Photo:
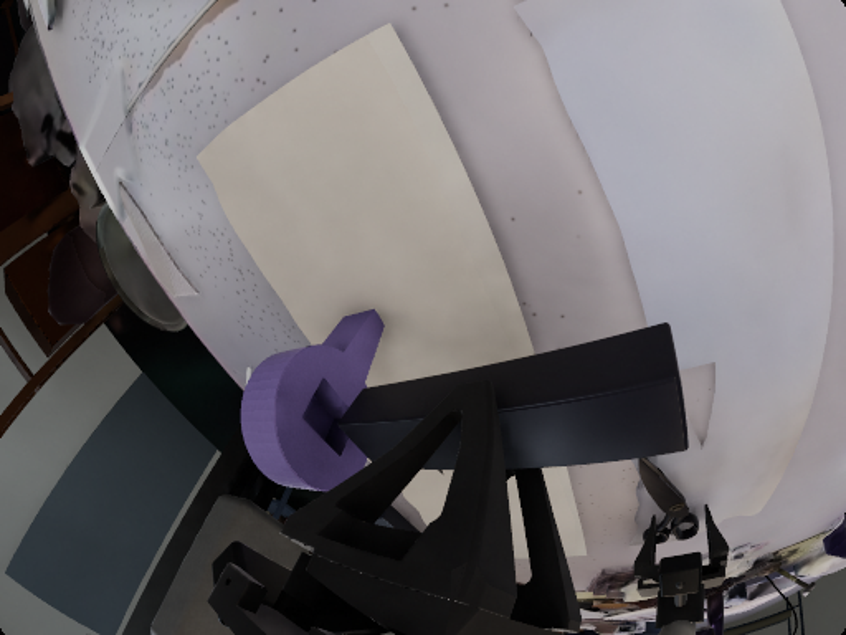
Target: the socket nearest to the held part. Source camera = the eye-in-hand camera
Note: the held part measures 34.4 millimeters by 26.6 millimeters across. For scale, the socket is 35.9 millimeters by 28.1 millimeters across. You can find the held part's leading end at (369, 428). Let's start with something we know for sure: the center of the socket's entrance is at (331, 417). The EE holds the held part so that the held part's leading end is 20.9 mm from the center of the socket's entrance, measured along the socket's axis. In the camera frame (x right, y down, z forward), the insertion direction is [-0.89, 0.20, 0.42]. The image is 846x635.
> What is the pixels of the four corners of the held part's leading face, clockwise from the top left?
(362, 387), (398, 431), (376, 468), (335, 424)
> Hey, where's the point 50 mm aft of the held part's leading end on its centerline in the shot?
(445, 423)
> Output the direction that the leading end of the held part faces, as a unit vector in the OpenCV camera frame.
[-0.75, 0.25, 0.61]
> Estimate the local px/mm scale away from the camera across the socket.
1.2
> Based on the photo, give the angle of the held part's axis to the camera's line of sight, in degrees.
40.4°
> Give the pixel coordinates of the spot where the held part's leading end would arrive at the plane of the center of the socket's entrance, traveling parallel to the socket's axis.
(338, 429)
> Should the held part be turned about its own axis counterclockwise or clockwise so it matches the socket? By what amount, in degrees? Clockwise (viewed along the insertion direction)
counterclockwise, 6.8°
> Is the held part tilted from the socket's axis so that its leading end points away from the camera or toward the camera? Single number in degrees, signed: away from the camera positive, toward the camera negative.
14.0
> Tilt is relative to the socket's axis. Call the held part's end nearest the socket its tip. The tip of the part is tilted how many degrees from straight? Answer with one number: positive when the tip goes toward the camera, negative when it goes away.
-14.0°
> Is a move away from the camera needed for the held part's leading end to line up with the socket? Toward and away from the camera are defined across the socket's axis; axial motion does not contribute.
no
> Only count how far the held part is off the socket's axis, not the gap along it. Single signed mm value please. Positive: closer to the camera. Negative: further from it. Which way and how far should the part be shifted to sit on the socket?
5.2
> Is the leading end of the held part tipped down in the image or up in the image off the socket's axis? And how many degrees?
down, 0.2°
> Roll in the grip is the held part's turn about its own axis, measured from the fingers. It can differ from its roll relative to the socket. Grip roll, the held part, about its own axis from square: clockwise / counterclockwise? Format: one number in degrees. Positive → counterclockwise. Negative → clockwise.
-6.0
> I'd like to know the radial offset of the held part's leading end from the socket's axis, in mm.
8.4 mm
